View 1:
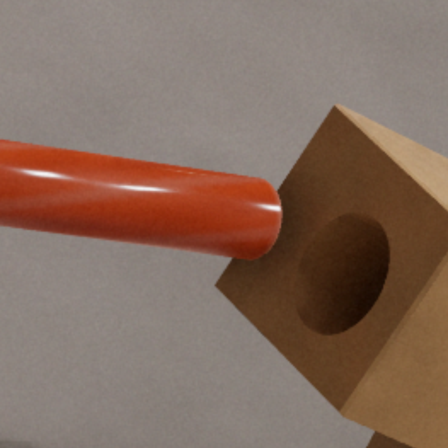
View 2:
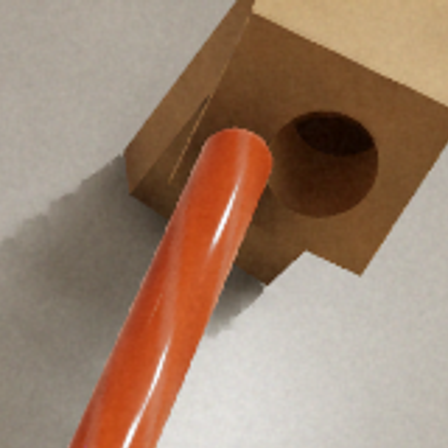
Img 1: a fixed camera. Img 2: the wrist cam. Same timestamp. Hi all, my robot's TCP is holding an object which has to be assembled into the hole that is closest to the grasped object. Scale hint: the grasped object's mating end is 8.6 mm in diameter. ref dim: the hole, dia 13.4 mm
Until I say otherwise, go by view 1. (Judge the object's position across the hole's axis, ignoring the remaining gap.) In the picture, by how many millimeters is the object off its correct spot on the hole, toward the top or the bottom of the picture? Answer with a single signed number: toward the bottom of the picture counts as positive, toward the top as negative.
-1.4 mm
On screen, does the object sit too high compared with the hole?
Yes
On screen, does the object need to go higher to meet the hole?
No
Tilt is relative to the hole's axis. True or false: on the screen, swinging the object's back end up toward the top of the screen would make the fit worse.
False
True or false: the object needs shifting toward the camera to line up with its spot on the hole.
True
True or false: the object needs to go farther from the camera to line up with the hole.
False
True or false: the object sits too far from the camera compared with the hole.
True
